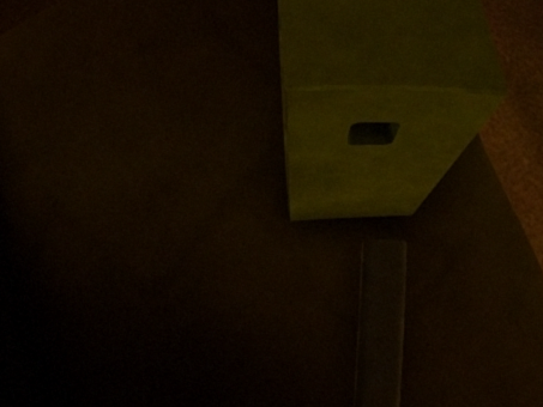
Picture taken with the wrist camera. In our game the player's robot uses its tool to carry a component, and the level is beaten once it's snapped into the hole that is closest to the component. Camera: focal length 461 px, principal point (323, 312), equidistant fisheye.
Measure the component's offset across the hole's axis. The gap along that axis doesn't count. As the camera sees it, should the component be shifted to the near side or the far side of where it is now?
the near side

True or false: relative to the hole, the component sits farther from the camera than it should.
True

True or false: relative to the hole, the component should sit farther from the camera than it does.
False

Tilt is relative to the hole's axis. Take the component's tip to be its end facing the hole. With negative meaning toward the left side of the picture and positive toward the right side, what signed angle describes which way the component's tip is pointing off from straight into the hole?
+8°
